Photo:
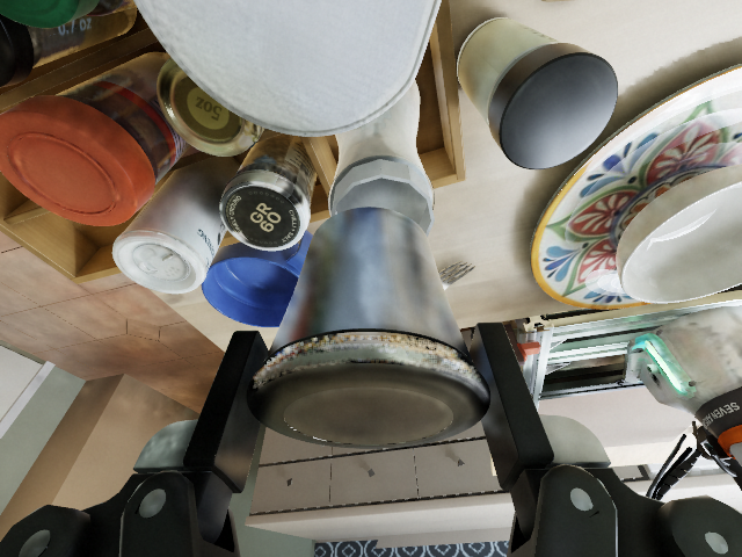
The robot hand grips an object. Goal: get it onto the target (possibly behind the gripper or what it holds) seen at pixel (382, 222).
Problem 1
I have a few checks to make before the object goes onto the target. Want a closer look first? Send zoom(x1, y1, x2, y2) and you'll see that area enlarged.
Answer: zoom(150, 60, 540, 450)
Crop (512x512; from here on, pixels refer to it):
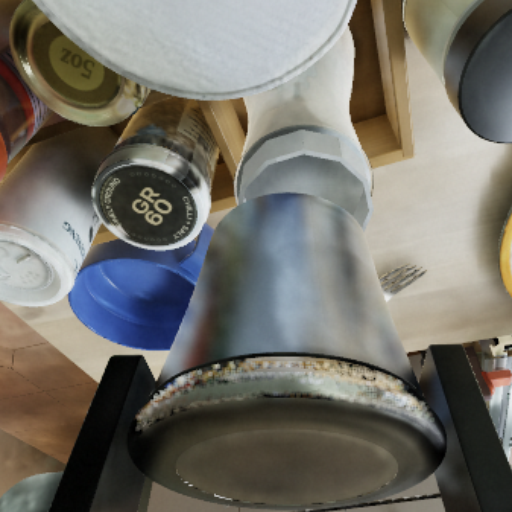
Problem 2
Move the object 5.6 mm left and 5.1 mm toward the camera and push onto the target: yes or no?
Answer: No. That move goes the wrong way. Shift the object 5.6 mm right and 5.1 mm toward the camera. Then push it straight on.
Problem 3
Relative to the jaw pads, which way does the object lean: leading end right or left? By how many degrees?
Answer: 0°
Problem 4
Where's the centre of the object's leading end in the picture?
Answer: (288, 257)
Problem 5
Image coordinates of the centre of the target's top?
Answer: (304, 213)
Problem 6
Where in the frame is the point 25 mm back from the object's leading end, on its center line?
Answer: (288, 323)
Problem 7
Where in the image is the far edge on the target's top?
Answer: (305, 263)
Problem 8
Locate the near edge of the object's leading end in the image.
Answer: (284, 191)
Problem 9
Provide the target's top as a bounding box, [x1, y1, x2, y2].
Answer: [237, 150, 373, 263]
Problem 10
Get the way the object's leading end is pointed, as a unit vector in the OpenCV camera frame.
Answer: [0.00, -0.74, 0.67]
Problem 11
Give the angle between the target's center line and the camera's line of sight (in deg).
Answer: 36
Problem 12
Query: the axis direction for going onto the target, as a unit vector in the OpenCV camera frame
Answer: [-0.02, -0.72, 0.69]
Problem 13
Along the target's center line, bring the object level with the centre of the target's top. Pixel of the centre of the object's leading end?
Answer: (288, 226)
